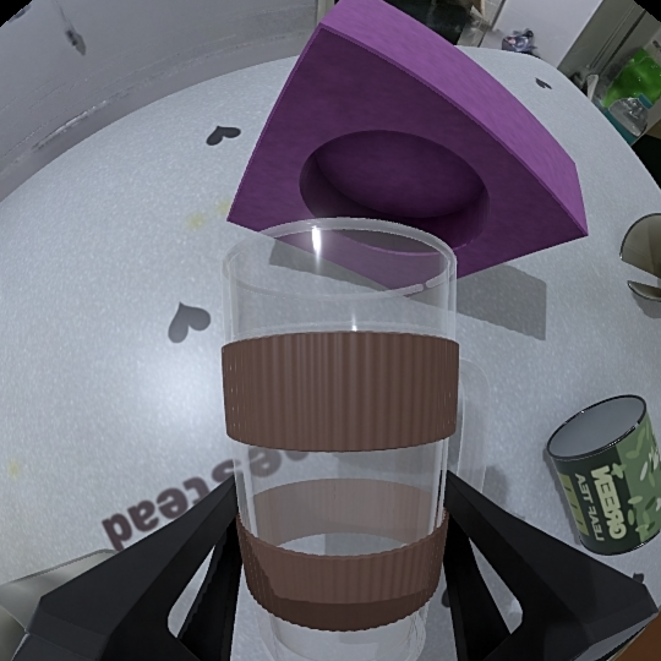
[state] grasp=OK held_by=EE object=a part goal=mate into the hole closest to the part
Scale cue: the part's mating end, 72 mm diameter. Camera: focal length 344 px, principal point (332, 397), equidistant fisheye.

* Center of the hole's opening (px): (393, 204)
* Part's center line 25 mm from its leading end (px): (340, 346)
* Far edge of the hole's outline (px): (378, 250)
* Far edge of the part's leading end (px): (334, 295)
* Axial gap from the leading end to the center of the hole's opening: 42.7 mm
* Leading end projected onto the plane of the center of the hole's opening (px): (364, 172)
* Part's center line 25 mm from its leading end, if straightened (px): (319, 342)
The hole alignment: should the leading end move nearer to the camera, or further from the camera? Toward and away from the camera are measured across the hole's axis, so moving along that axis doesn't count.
Further
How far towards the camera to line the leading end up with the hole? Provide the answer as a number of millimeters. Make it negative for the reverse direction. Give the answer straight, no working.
-14.6
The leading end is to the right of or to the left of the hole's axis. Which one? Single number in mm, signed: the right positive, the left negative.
-13.4
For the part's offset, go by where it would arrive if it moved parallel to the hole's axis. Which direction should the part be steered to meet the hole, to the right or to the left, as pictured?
It should be steered to the right.
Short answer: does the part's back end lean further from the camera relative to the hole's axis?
Yes
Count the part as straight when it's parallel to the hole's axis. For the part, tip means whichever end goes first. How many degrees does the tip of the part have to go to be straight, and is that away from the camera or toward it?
9°, away from the camera
